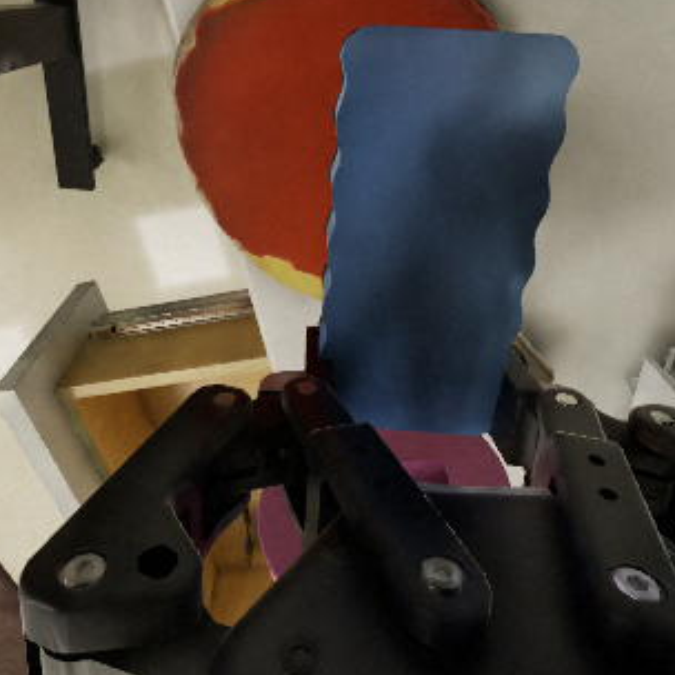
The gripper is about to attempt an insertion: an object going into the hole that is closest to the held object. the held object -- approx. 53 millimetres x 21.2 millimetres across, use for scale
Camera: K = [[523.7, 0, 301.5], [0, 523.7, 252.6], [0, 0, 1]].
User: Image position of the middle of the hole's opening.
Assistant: [378, 490]

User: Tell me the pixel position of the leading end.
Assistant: [399, 409]

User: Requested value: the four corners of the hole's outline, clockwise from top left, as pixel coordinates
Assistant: [310, 473], [444, 457], [456, 510], [308, 525]

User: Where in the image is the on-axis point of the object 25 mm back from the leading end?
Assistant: [409, 337]

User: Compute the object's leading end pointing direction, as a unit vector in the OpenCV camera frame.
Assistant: [-0.05, 0.93, 0.36]

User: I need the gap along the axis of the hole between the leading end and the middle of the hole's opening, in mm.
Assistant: 60.7

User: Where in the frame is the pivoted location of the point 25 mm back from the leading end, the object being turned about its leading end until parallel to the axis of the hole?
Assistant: [386, 344]

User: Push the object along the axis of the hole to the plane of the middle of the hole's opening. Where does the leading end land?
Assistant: [425, 535]

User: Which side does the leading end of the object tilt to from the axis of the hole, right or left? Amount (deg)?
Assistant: 17° left

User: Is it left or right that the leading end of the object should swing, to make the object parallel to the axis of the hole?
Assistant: Right

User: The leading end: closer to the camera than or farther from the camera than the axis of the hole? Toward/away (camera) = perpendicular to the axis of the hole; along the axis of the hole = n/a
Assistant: Closer

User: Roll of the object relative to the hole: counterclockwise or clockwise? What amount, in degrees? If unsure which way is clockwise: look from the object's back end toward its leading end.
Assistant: 1° counterclockwise

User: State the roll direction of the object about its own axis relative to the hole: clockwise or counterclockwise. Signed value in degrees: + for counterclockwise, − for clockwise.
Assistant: +1

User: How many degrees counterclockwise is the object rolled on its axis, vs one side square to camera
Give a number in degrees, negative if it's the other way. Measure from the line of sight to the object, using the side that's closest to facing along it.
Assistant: +12

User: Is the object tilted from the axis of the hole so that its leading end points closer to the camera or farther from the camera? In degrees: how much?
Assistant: 5° closer
